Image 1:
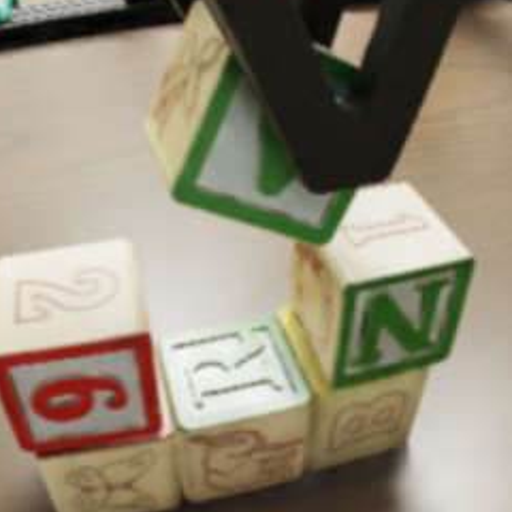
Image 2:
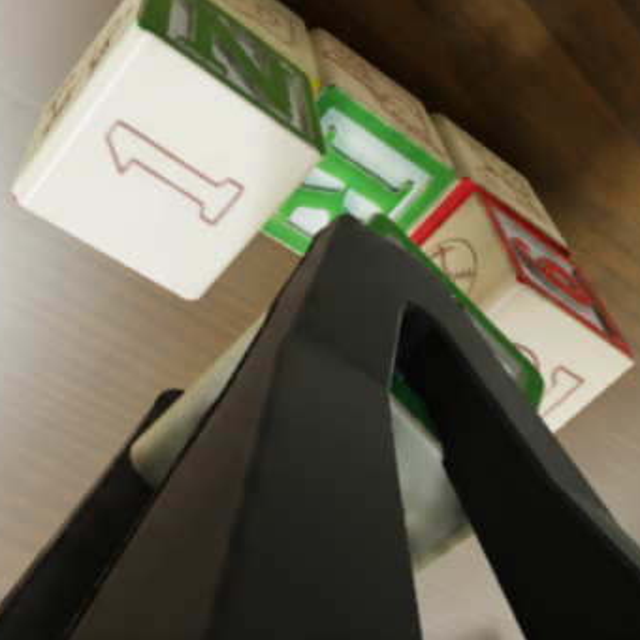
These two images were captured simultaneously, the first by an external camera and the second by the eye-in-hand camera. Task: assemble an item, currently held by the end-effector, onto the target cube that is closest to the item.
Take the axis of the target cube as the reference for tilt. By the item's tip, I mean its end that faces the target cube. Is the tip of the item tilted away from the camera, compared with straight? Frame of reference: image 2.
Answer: Yes
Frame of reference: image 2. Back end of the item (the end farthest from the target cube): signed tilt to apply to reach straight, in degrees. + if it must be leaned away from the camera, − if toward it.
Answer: 19.6°
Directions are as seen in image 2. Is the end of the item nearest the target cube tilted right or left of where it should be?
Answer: right
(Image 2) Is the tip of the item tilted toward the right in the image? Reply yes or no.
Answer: yes
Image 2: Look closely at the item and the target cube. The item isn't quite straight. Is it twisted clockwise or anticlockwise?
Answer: clockwise
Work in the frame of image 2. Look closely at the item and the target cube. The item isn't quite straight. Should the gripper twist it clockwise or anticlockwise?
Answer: anticlockwise
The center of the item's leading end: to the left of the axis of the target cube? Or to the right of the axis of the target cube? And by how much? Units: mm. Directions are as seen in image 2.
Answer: 0 mm
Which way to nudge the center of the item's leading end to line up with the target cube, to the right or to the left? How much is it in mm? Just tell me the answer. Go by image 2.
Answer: 0 mm
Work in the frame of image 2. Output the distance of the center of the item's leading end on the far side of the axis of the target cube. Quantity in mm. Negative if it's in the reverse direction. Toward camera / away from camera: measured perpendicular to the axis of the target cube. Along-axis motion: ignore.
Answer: 0
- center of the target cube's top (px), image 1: (231, 367)
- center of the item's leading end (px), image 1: (227, 189)
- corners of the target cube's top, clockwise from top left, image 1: (153, 334), (273, 310), (317, 401), (178, 433)
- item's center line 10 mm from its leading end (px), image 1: (250, 139)
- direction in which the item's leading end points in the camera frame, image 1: [-0.35, 0.86, 0.37]
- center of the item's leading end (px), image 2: (386, 361)
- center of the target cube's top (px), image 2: (344, 193)
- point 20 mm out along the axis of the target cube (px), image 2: (358, 254)
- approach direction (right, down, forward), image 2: [-0.14, -0.52, 0.84]
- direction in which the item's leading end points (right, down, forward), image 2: [0.31, -0.29, 0.90]
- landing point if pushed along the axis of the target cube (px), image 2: (344, 190)
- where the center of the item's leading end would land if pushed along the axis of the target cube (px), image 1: (232, 368)
